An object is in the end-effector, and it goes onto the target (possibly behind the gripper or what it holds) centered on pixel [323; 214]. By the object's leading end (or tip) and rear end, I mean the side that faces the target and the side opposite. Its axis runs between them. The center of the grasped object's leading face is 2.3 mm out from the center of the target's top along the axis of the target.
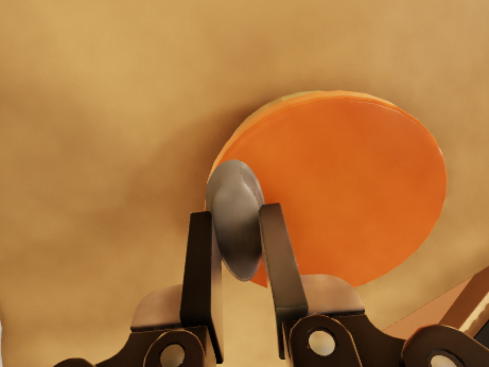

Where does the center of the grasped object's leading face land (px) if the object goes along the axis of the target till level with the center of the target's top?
(238, 223)

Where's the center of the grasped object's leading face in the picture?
(238, 227)

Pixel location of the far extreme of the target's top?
(339, 293)

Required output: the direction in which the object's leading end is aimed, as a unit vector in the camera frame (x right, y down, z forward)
[0.01, -0.47, 0.88]

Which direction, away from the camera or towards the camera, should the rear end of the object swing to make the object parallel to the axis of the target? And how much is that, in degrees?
0.3° towards
